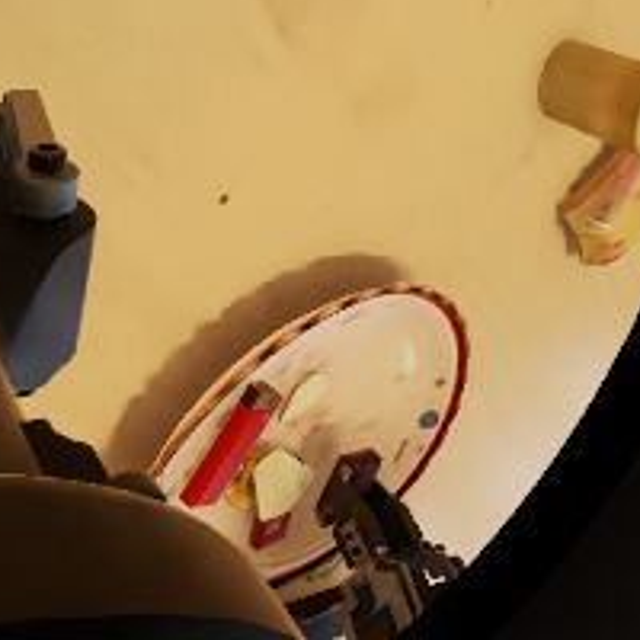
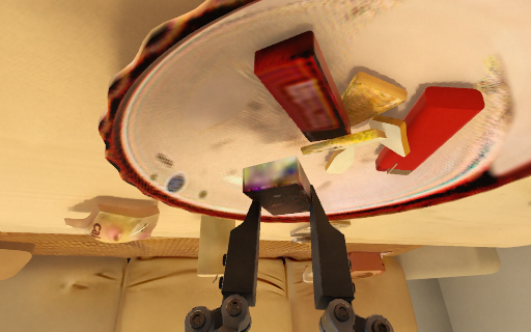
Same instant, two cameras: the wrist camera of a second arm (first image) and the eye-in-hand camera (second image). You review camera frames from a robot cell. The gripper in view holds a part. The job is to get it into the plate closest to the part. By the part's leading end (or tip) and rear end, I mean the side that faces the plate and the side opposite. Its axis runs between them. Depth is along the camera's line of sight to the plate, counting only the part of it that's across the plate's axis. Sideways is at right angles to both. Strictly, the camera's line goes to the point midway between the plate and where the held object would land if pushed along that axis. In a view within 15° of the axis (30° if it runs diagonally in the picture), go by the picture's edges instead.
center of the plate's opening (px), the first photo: [313, 464]
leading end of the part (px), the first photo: [343, 481]
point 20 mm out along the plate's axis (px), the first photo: [331, 485]
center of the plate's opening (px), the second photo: [332, 175]
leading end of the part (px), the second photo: [280, 179]
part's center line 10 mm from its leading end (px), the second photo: [282, 197]
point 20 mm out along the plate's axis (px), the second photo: [338, 209]
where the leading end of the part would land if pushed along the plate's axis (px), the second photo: [280, 171]
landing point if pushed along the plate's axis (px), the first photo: [339, 476]
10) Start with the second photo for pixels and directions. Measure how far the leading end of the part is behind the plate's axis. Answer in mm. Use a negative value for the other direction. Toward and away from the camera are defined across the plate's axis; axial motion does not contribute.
-13.2
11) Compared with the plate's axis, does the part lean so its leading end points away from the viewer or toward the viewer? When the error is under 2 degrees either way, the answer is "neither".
neither
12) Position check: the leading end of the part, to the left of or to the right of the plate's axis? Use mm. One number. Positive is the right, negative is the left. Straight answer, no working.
-28.6
